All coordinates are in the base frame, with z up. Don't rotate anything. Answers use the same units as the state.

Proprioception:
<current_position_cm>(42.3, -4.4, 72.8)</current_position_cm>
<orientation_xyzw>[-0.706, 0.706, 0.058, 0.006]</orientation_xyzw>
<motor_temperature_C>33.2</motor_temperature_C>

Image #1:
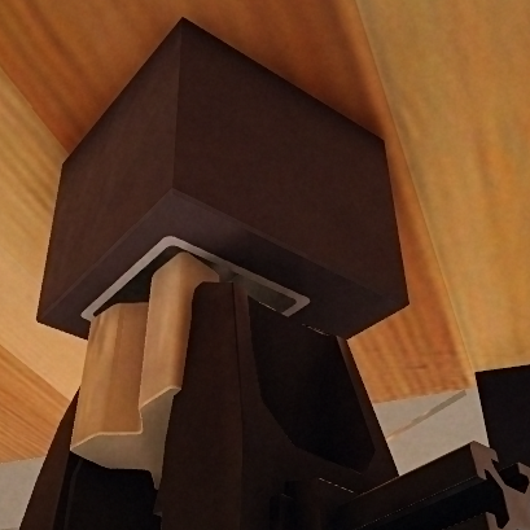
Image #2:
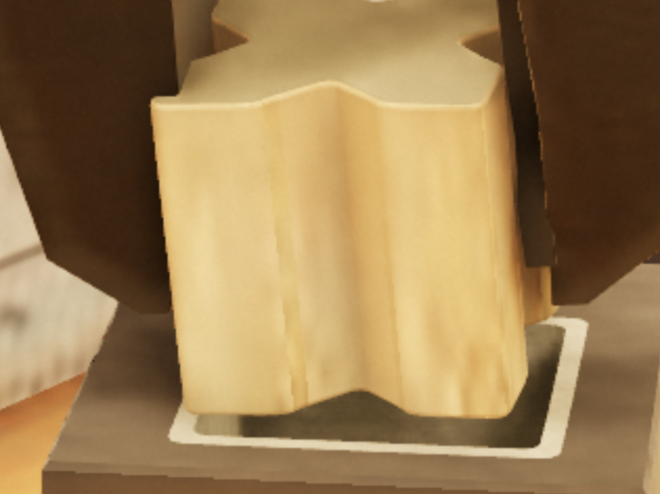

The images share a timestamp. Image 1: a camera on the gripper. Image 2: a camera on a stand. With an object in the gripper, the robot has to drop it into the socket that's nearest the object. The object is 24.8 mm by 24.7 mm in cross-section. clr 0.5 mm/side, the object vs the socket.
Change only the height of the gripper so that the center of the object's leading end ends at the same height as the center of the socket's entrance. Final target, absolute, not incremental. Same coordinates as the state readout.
(42.3, -4.4, 72.5)
